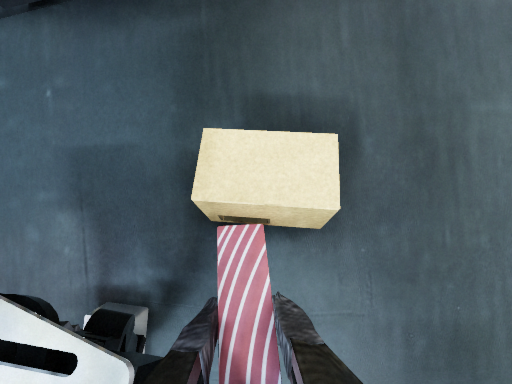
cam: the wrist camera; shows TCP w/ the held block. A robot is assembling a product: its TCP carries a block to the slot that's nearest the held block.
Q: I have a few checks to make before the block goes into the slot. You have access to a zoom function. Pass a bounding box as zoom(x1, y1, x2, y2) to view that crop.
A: zoom(120, 124, 380, 384)
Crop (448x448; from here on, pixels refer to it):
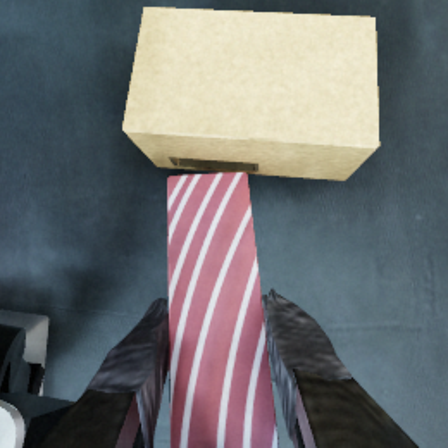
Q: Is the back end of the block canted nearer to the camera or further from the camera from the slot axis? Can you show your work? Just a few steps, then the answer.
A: If it were straight, the block would be seen about 79° from end-on
It's seen about 63° from end-on
Its back end leans 79 - 63 = 16° nearer to the camera, so its leading end points further from the camera
Answer: nearer
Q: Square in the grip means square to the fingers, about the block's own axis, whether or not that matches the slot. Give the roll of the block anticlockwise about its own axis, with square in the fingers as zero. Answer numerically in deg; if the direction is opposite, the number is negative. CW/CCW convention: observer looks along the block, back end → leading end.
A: -3
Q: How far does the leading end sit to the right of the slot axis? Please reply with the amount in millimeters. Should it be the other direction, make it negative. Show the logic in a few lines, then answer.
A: Leading end at (207, 179), slot at (214, 164)
Gap along the axis ≈ 5.6 mm
Pushed straight in, it lands at (209, 162)
Its miss has a component of 5.5 px to the left
Scale that way ≈ 3.02 px/mm
Offset = 5.5 / 3.02 = 1.8 mm
Answer: -1.8
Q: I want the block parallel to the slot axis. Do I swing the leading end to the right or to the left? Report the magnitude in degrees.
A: 9° right
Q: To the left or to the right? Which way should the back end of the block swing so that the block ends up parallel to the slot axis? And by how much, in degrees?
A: 9° left
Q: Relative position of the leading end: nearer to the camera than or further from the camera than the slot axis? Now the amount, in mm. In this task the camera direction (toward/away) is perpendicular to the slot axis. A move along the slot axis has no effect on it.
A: Can't tell exactly from this view: somewhere between 11.0 mm nearer and 0.0 mm. A closer look or another angle would help.
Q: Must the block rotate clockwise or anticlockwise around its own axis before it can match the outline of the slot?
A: anticlockwise
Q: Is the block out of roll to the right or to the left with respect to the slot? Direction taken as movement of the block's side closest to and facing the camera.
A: right
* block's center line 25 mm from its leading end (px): (212, 256)
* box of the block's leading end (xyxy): [167, 169, 246, 188]
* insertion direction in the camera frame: [0.08, -0.94, 0.33]
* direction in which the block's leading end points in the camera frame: [-0.09, -0.81, 0.57]
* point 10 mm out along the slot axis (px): (211, 194)
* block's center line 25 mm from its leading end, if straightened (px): (199, 260)
